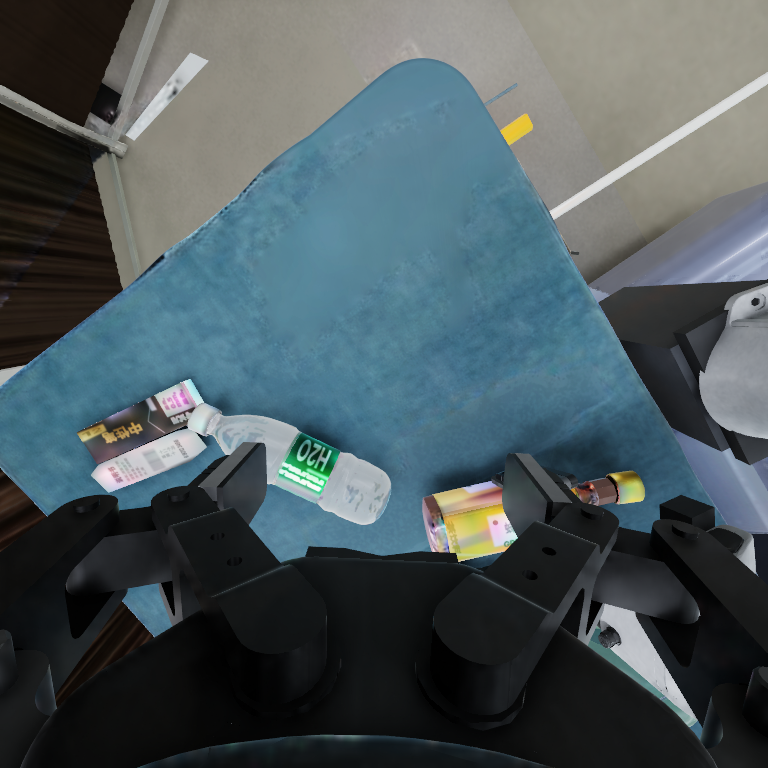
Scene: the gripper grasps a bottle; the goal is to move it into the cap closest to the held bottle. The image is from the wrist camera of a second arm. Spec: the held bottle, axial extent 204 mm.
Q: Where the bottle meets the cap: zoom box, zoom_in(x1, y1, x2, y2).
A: zoom_in(540, 440, 640, 540)
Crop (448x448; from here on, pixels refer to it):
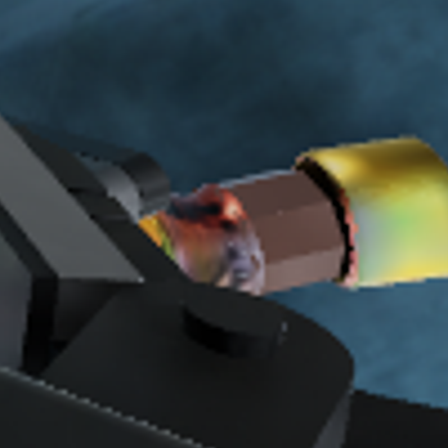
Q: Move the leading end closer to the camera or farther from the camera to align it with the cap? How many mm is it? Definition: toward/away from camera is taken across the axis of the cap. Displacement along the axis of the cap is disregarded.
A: Can't tell exactly from this view: somewhere between 7 mm closer and 4 mm farther. I'd look again from closer, or from another side.
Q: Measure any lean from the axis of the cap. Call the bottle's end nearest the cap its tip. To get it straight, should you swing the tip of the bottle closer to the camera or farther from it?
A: closer
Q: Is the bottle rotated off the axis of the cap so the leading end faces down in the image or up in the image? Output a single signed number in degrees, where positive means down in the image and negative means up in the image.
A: -4
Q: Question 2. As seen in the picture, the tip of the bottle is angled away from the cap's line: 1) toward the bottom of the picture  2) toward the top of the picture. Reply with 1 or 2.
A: 2
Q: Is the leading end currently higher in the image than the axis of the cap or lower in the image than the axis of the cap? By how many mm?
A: 0 mm
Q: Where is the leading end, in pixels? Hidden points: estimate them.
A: (307, 222)
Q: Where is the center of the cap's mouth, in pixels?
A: (321, 220)
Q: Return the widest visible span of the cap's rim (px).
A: 126 px
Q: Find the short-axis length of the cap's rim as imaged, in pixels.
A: 48 px
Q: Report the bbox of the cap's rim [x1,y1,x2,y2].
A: [291, 160, 352, 280]
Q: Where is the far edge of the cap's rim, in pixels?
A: (297, 223)
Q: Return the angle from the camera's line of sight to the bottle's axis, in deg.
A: 62°
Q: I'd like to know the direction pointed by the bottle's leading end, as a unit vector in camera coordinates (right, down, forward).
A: [0.98, -0.20, 0.06]
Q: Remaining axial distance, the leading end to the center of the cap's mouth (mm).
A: 4 mm
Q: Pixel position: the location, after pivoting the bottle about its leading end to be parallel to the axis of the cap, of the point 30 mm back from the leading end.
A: (182, 240)
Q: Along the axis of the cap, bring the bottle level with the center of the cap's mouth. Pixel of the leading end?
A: (324, 220)
